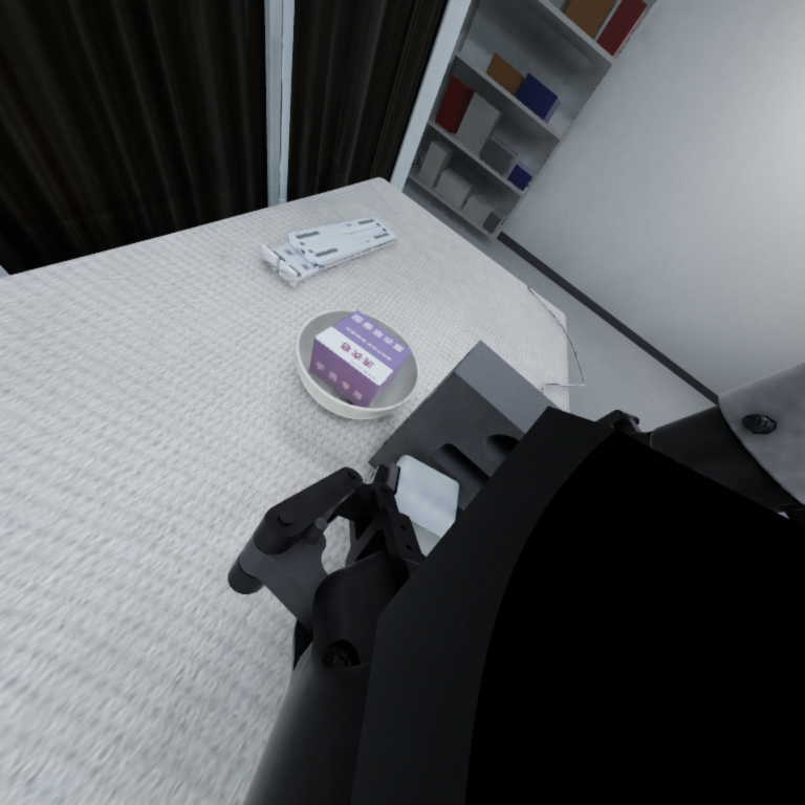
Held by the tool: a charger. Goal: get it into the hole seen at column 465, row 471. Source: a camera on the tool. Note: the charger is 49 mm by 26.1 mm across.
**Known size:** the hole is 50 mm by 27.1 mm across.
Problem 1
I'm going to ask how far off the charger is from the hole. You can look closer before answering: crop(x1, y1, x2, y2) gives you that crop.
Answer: crop(320, 370, 540, 590)
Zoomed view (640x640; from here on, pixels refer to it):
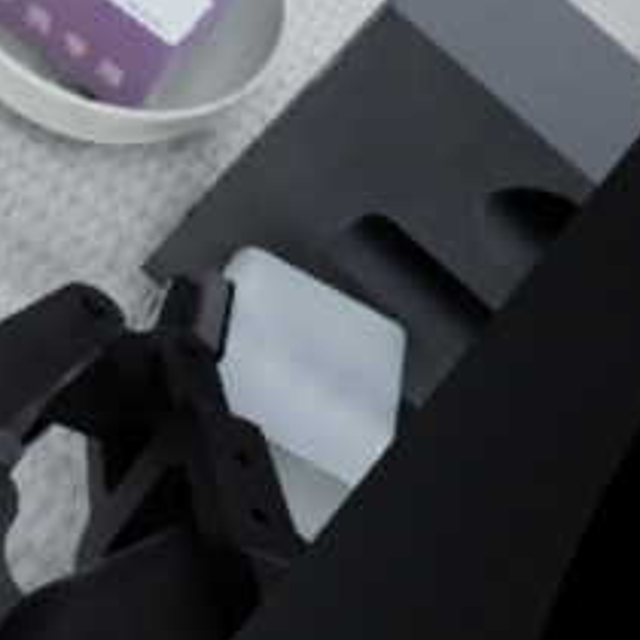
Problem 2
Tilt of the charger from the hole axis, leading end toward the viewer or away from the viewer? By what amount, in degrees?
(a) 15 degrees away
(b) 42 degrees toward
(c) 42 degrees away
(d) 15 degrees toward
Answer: a
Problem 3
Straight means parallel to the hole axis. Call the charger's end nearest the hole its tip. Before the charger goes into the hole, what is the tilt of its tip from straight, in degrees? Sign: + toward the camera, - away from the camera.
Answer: -15°
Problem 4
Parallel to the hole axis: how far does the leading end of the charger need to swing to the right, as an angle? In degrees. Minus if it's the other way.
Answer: 13
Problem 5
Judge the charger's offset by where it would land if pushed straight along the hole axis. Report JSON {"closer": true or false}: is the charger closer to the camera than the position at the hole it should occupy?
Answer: {"closer": false}
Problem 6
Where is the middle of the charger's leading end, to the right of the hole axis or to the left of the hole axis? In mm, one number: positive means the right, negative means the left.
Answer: -23
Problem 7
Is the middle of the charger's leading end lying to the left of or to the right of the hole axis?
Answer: Left
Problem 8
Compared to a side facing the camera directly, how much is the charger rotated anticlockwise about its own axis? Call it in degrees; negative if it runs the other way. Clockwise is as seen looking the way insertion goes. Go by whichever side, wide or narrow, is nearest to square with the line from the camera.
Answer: -15
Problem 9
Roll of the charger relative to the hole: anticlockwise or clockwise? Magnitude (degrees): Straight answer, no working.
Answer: 10 degrees anticlockwise
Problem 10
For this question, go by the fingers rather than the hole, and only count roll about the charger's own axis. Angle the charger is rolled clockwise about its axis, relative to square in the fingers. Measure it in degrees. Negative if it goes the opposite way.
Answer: -7
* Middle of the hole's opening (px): [423, 296]
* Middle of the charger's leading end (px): [306, 315]
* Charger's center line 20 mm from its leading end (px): [290, 373]
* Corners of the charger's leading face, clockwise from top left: [244, 239], [413, 331], [364, 387], [207, 300]
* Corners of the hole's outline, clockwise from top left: [319, 246], [376, 206], [540, 352], [465, 377]
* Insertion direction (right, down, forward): [0.52, -0.56, 0.64]
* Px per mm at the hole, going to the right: 4.3
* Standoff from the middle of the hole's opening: 9 mm
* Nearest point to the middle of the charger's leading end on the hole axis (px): [408, 325]
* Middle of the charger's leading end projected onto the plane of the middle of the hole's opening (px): [322, 289]
